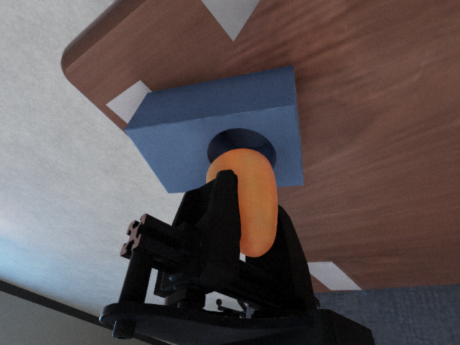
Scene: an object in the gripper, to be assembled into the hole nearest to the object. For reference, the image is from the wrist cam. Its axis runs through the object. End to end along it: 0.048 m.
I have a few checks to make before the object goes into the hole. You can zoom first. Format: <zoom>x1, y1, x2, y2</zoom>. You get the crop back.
<zoom>140, 90, 360, 310</zoom>
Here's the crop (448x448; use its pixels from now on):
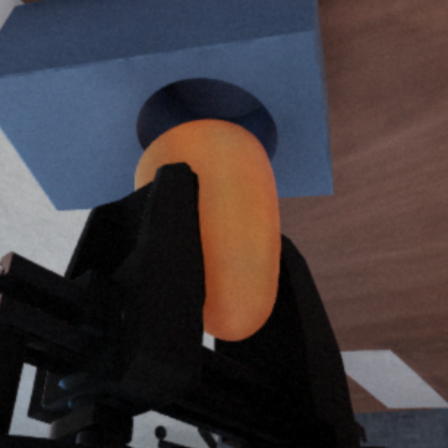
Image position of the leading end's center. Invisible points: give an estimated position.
(202, 173)
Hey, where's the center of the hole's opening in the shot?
(206, 136)
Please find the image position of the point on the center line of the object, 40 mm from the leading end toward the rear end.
(230, 301)
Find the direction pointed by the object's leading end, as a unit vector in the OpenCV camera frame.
[-0.12, -0.65, 0.75]
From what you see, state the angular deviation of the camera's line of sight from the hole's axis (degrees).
45 degrees
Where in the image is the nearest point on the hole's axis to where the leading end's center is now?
(202, 161)
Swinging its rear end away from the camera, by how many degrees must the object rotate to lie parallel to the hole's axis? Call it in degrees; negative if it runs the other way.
+8
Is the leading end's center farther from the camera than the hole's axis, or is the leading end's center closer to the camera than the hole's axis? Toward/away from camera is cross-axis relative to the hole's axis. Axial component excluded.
Farther
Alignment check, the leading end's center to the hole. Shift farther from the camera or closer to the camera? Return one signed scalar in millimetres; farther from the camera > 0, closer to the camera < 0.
-4.8
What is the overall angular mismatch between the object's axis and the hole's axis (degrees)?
17 degrees
